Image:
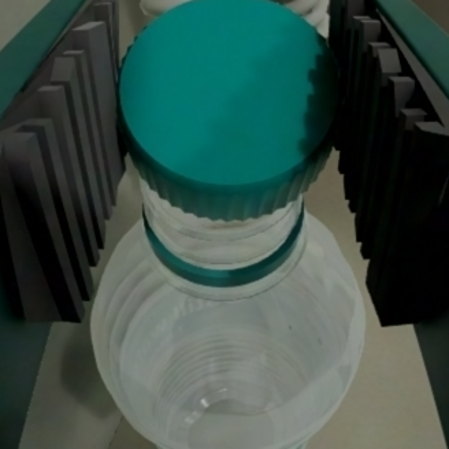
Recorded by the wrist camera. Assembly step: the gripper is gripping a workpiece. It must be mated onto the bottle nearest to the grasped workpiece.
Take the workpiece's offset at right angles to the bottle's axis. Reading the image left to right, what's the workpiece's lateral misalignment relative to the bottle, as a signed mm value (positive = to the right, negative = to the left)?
+1.6 mm
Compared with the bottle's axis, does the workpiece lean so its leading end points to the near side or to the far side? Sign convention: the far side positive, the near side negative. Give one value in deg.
+17
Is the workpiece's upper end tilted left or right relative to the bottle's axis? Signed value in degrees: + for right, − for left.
0
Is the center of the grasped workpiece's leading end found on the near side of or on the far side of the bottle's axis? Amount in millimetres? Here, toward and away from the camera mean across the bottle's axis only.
0.4 mm to the near side
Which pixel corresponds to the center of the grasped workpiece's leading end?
(229, 120)
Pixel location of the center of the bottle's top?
(221, 167)
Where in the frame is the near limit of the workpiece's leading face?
(233, 222)
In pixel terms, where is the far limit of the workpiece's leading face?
(225, 33)
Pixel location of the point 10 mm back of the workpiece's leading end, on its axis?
(229, 87)
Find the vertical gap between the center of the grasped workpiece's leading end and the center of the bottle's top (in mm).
11.9
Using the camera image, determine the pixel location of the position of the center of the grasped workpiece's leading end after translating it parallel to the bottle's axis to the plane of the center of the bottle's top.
(231, 168)
